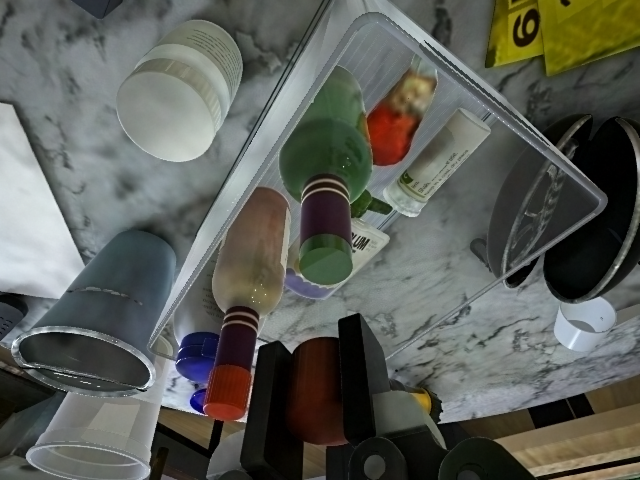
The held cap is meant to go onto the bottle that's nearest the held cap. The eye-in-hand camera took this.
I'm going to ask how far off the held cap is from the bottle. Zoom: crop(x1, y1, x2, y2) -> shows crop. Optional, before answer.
crop(220, 160, 540, 480)
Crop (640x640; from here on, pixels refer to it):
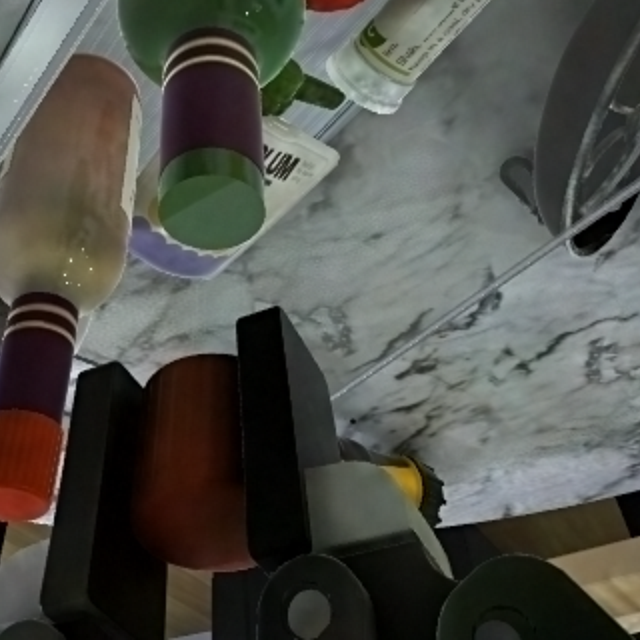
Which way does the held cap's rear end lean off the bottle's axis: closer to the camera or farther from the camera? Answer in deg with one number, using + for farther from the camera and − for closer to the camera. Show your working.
If it were straight, the held cap would be seen about 59° from end-on
It's seen about 51° from end-on
Its rear end leans 59 - 51 = 8° closer to the camera, so its leading end points farther from the camera
So: -8
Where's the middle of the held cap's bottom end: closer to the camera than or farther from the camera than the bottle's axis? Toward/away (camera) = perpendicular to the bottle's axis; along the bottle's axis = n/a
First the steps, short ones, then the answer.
Leading end at (214, 402), bottle at (211, 214)
Gap along the axis ≈ 34.9 mm
Pushed straight on, it lands at (213, 242)
Its miss has a component of 28.1 px farther from the camera
Scale that way ≈ 3.54 px/mm
Offset = 28.1 / 3.54 = 7.9 mm
So: farther
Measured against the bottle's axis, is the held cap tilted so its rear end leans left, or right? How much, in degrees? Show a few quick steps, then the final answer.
Leading end at (214, 402)
20 mm back along its center line: (213, 518)
If it were straight, that would be at (215, 528)
The difference has a component of 1.6 px left
At about 7.04 px/mm, that's 1.6 / 7.04 = 0.2 mm
Its rear end leans asin(0.2 / 20) = 1° that way, so its leading end points right
So: 1° left
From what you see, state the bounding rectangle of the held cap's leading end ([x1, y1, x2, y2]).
[141, 351, 288, 447]
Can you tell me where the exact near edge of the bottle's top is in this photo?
(211, 174)
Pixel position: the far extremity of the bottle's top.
(212, 250)
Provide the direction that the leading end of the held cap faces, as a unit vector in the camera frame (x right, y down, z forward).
[0.02, -0.55, 0.83]
